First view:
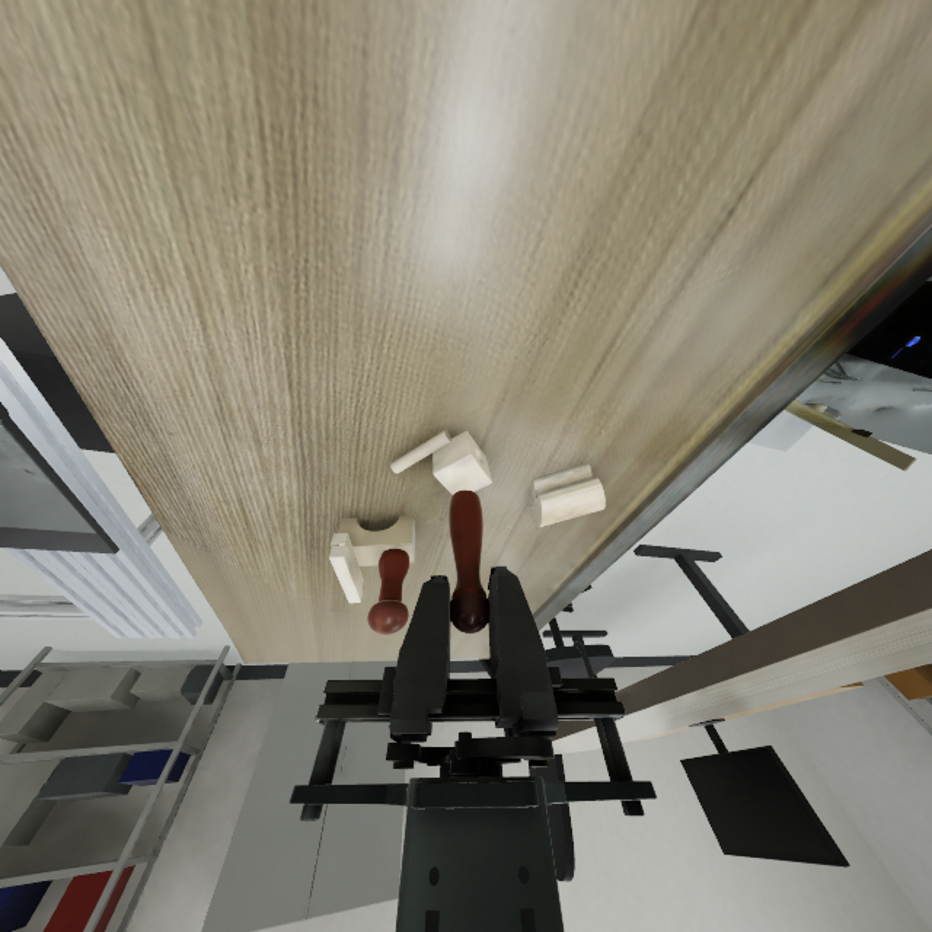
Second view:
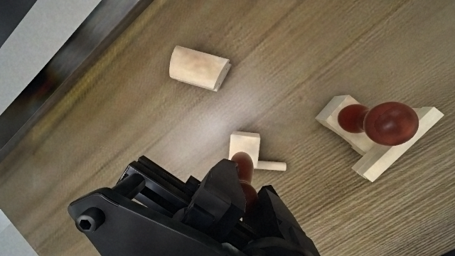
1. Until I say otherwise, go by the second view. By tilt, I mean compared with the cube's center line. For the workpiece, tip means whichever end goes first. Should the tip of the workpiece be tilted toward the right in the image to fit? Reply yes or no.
yes
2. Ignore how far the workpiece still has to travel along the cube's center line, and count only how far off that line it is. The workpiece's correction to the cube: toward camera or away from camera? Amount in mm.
Toward camera, 3.2 mm.
